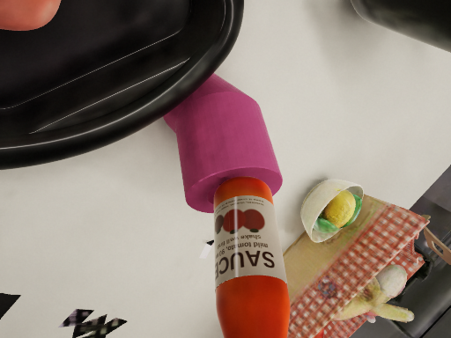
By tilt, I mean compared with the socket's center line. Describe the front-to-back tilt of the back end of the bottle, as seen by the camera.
Leaning toward the camera
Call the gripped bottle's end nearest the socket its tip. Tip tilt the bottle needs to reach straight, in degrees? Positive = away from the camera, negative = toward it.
-13°
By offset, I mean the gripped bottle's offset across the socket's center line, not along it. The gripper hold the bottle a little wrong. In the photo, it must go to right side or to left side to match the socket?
Left side
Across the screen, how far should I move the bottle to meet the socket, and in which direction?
4.0 mm to the left
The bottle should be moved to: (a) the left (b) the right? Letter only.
a
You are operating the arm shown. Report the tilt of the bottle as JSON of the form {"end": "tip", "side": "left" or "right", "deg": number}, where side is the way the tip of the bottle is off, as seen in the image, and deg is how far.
{"end": "tip", "side": "right", "deg": 7}
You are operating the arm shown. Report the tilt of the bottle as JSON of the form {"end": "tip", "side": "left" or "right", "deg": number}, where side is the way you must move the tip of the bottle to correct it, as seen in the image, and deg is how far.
{"end": "tip", "side": "left", "deg": 7}
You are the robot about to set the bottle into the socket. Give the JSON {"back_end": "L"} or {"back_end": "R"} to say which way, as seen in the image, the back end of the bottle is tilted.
{"back_end": "L"}
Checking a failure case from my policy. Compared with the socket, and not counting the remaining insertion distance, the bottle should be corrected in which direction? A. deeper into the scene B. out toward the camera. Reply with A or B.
A
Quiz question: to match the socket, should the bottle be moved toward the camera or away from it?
Away from it
